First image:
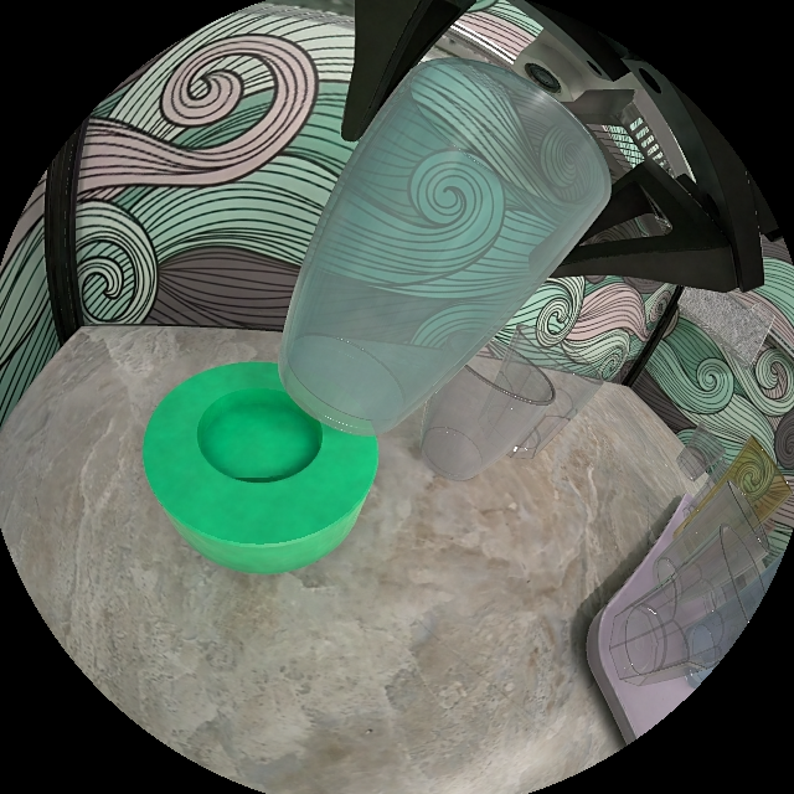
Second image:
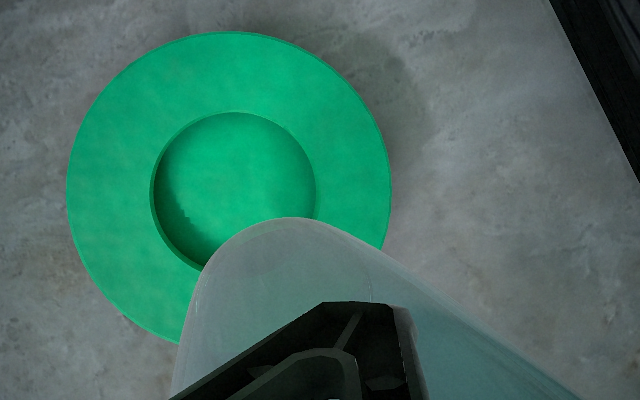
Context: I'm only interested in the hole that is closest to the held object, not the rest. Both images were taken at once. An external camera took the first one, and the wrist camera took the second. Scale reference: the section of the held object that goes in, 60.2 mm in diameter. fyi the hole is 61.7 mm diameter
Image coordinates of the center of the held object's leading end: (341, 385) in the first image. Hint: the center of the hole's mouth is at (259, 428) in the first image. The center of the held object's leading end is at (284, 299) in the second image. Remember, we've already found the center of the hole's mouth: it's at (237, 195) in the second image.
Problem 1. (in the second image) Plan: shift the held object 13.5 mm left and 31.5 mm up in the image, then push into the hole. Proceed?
Not yet. Swing the held object's rear end 5.4° left and 13.3° up in the image, pivoting on its leading end. Then make that move, and guide it straight in.
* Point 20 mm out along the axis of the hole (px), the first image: (259, 395)
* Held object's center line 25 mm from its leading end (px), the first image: (370, 336)
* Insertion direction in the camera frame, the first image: [-0.30, 0.77, 0.56]
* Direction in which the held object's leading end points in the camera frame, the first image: [-0.53, 0.71, 0.46]
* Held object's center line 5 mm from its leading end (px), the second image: (287, 307)
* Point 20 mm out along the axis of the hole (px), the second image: (238, 198)
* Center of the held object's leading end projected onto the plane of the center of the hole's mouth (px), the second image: (275, 279)
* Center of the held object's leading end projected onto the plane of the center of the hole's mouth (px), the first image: (329, 436)
